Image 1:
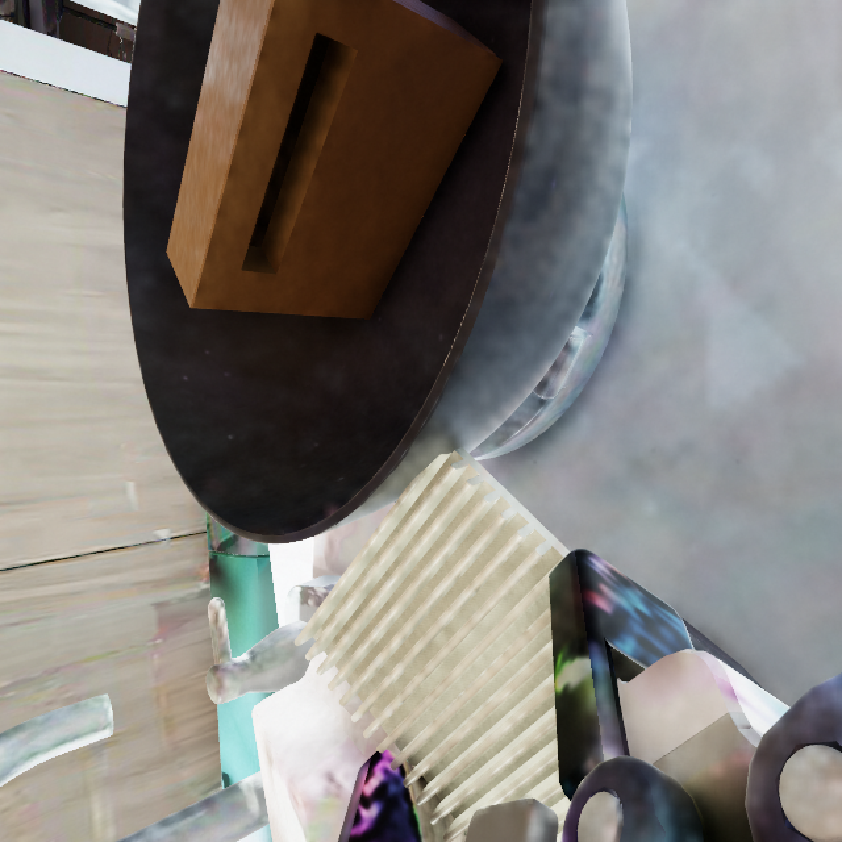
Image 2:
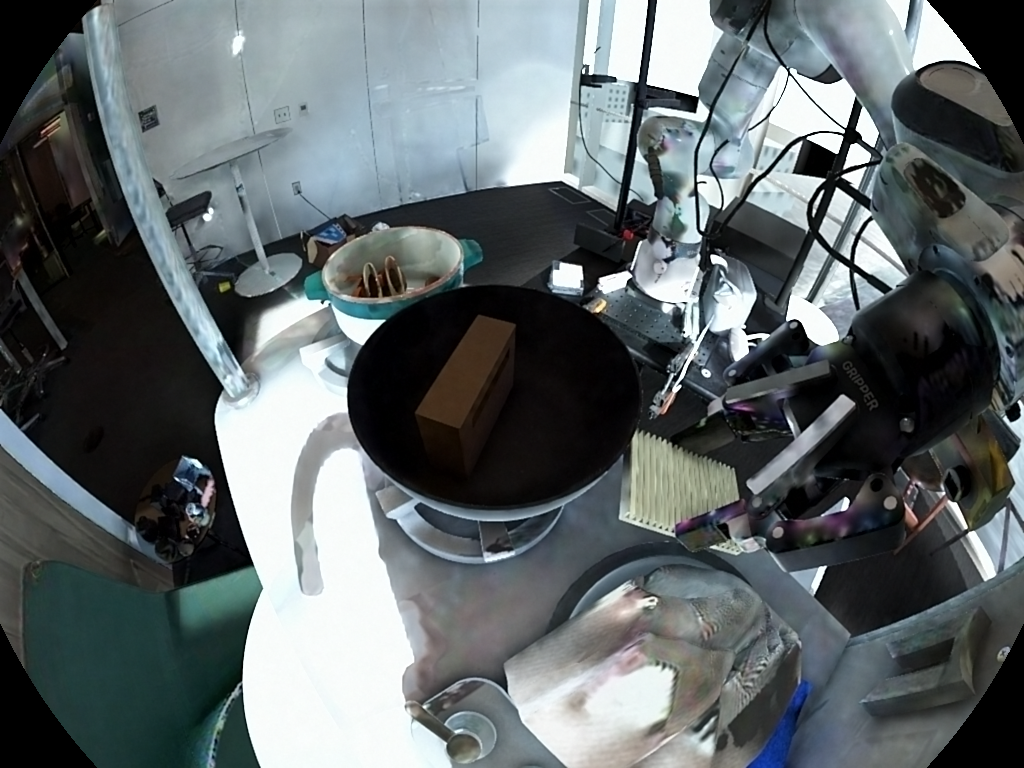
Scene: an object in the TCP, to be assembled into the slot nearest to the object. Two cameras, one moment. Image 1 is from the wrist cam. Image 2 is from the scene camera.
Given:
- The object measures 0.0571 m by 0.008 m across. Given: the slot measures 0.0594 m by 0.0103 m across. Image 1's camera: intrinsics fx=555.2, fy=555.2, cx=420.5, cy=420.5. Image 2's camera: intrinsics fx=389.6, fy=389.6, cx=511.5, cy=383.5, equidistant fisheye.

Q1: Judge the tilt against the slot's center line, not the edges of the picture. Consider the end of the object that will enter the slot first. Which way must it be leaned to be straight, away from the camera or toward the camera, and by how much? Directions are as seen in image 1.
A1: Away from the camera, 6.9°
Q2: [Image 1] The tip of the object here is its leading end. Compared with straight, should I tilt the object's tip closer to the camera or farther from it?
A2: Farther from the camera.
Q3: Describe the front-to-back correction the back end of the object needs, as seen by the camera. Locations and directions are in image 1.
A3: Leaning toward the camera
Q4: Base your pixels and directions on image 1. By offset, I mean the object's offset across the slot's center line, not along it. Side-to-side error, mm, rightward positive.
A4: -27.3 mm
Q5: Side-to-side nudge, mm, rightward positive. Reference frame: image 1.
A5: 27.3 mm
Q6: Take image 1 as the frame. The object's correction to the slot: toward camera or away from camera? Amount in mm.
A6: Toward camera, 18.6 mm.
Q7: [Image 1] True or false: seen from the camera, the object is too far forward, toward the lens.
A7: False
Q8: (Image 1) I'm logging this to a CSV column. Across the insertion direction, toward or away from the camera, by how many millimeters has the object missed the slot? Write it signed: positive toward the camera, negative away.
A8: -18.6
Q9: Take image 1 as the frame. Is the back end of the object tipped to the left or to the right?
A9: right
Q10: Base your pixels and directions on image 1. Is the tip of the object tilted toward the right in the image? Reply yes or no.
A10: no
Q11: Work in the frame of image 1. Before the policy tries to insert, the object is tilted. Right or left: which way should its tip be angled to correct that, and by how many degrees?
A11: Right, 12.8 degrees
